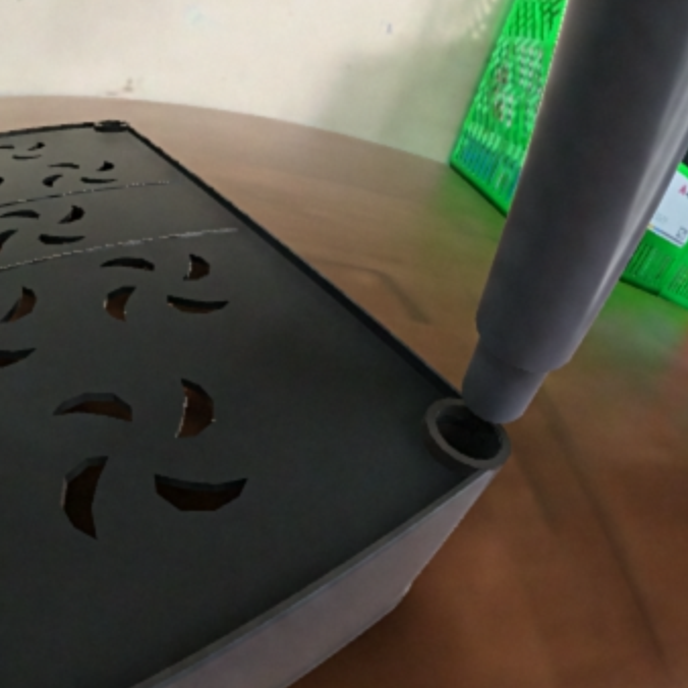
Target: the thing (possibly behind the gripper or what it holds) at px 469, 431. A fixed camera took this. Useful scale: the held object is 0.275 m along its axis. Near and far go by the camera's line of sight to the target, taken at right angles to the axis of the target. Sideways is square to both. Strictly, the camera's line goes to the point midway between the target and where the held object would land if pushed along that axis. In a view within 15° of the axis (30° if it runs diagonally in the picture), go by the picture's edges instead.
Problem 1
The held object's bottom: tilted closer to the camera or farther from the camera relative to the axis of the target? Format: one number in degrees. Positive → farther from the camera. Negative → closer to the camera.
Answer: 22

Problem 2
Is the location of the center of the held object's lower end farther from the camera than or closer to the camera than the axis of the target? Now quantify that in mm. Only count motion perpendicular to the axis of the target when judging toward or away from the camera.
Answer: farther, 6.8 mm

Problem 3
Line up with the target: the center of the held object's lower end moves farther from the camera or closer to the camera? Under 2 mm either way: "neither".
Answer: closer

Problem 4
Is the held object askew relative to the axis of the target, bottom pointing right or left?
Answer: right

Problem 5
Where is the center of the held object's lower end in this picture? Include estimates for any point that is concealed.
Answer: (495,392)

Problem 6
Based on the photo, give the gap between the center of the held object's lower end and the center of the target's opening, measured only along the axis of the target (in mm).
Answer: 5.3 mm

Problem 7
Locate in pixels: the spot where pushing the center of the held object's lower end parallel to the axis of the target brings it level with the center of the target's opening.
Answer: (482,413)

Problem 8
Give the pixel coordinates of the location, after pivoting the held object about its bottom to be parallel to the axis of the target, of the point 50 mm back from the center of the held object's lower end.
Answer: (639,134)

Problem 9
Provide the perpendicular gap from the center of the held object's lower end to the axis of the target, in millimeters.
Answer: 6.8 mm
